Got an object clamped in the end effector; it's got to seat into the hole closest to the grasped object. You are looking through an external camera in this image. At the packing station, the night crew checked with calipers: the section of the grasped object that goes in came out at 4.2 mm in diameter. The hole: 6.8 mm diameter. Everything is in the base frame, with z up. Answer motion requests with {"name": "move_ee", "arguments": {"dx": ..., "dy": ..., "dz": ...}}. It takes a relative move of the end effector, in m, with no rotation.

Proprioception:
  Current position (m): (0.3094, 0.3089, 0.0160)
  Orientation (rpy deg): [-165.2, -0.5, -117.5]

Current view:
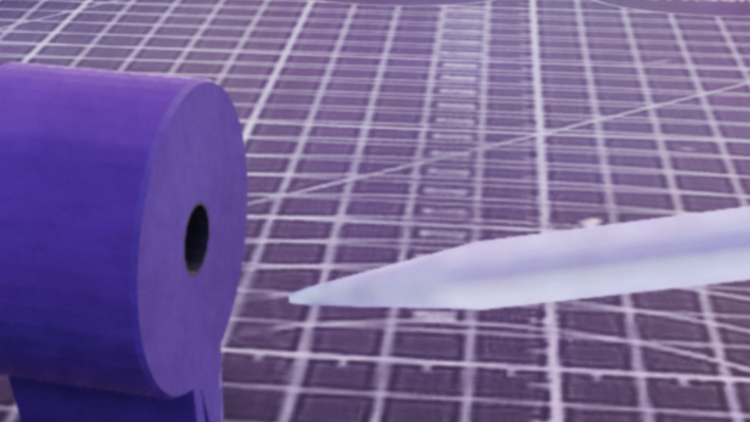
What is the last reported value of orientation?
[-165.2, -0.5, -117.5]

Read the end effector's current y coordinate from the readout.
0.3089 m

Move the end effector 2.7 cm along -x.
{"name": "move_ee", "arguments": {"dx": -0.0270, "dy": 0.0000, "dz": 0.0000}}
